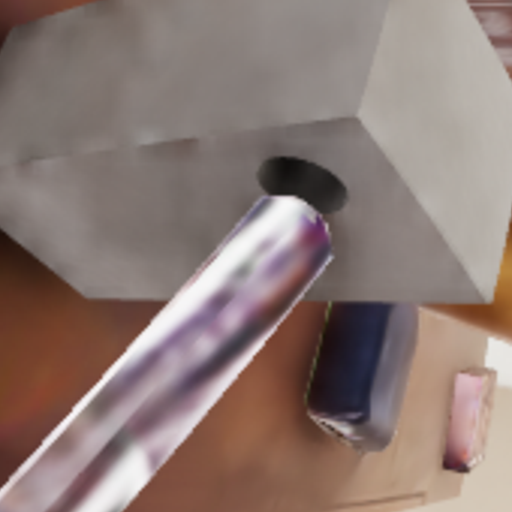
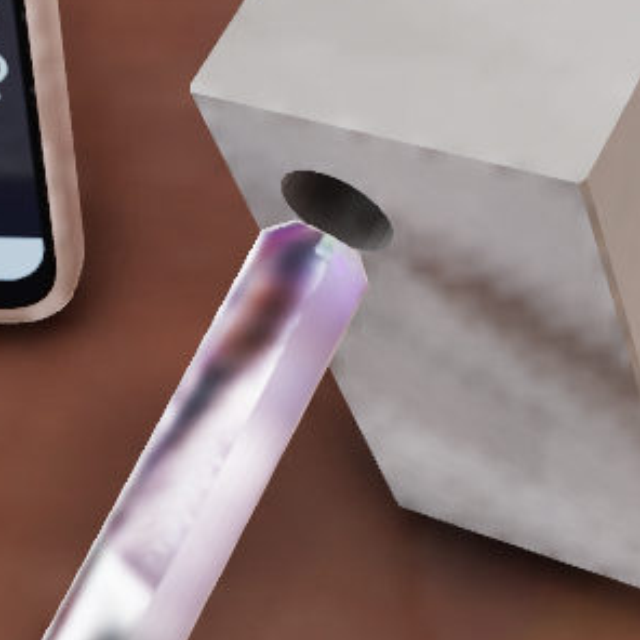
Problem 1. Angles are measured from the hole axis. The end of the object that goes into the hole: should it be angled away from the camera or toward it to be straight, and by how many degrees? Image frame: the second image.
Away from the camera, 20.0°

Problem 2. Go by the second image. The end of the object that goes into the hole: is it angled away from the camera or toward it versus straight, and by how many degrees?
Toward the camera, 20.0°

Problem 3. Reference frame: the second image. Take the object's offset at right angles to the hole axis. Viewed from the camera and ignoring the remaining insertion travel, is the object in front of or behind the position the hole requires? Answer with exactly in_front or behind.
in_front

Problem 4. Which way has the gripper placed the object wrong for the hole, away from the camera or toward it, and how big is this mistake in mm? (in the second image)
Toward the camera, 2 mm.
